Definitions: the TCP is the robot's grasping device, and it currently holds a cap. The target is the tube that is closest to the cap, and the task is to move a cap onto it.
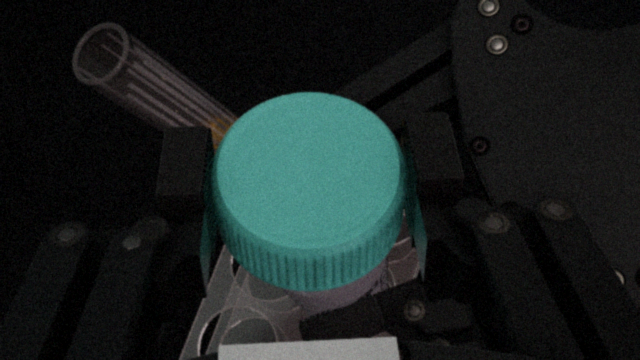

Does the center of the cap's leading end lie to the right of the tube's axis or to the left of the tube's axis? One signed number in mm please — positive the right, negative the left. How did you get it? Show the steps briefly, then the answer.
Bottom at [309, 205], tube at [317, 229]
Gap along the axis ≈ 18.7 mm
Pushed straight on, it lands at [319, 228]
Its miss has a component of 1.3 px to the right
Scale that way ≈ 4.8 px/mm
Offset = 1.3 / 4.8 = 0.3 mm
Final answer: 0.3
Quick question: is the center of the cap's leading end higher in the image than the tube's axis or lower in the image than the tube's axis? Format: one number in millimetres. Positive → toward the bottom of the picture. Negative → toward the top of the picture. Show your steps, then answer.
Bottom at [309, 205], tube at [317, 229]
Gap along the axis ≈ 18.7 mm
Pushed straight on, it lands at [319, 228]
Its miss has a component of 0.4 px toward the top of the picture
Scale that way ≈ 4.7 px/mm
Offset = 0.4 / 4.7 = 0.1 mm
Final answer: -0.1
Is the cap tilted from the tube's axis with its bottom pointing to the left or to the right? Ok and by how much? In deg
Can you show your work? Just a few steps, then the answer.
Bottom at [309, 205]
10 mm back along its center line: [308, 177]
If it were straight, that would be at [303, 189]
The difference has a component of 4.6 px to the right
At about 5.79 px/mm, that's 4.6 / 5.79 = 0.8 mm
Its top leans asin(0.8 / 10) = 5° that way, so its bottom points to the left
Final answer: 5 degrees left
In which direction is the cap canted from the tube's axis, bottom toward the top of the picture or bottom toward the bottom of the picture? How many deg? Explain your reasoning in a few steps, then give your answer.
Bottom at [309, 205]
10 mm back along its center line: [308, 177]
If it were straight, that would be at [303, 189]
The difference has a component of 12.7 px toward the top of the picture
At about 5.57 px/mm, that's 12.7 / 5.57 = 2.3 mm
Its top leans asin(2.3 / 10) = 13° that way, so its bottom points toward the bottom of the picture
Final answer: 13 degrees down
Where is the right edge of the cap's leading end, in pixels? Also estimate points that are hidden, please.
[403, 206]
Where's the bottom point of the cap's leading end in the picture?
[309, 292]
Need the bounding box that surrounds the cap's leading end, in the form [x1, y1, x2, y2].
[217, 128, 403, 291]
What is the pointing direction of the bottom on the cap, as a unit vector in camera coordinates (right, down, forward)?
[0.01, 0.51, 0.86]
